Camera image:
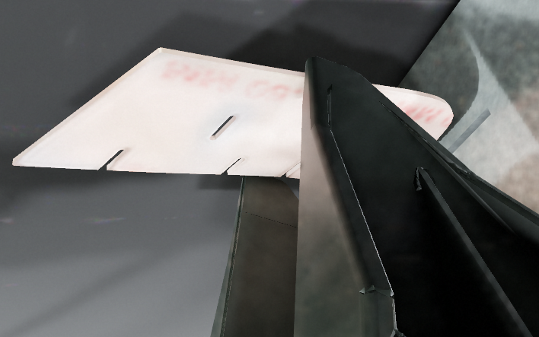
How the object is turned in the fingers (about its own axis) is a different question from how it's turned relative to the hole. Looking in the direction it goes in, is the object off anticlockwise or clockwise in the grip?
clockwise

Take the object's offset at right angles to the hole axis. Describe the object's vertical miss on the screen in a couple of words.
Too far up

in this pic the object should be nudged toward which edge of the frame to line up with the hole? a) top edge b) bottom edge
b

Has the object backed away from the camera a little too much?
No

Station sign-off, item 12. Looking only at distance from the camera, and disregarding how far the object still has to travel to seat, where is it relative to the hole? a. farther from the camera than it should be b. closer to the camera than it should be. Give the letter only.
b
